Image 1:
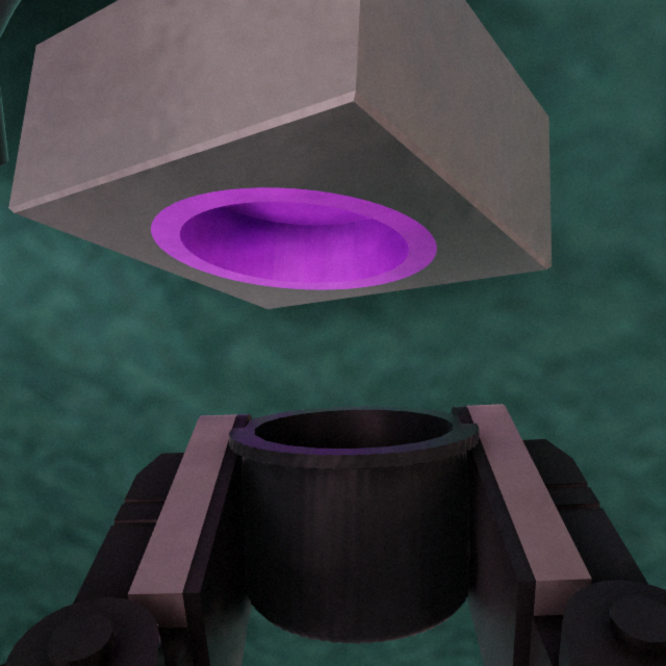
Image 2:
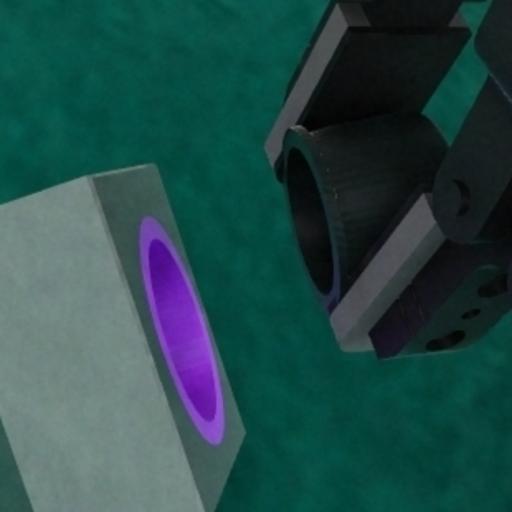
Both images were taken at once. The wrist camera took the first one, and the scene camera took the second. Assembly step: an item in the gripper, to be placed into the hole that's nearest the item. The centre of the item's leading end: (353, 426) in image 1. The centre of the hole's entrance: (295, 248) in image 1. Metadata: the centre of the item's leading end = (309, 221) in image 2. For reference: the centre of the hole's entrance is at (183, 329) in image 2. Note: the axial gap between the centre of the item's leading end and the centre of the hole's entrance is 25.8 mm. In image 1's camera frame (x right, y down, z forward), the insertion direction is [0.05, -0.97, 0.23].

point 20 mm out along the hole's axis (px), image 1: (285, 385)
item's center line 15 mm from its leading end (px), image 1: (356, 541)
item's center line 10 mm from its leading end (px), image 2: (366, 208)
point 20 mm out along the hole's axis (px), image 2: (296, 295)
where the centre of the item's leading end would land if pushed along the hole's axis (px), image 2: (164, 268)
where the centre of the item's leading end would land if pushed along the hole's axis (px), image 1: (361, 237)
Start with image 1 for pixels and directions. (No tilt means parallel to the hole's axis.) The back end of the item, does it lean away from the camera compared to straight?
Yes
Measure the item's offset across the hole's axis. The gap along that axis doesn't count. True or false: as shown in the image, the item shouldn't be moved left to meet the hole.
False
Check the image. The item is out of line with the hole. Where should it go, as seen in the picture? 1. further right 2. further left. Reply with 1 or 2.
2
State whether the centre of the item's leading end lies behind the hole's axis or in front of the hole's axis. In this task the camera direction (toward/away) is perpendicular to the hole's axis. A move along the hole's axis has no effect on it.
in front
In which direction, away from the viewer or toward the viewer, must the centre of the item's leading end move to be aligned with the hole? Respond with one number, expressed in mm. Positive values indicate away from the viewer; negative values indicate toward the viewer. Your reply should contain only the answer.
+6
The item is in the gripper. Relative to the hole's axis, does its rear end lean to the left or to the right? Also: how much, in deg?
5° right
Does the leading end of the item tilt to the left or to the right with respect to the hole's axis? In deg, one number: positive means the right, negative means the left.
-5
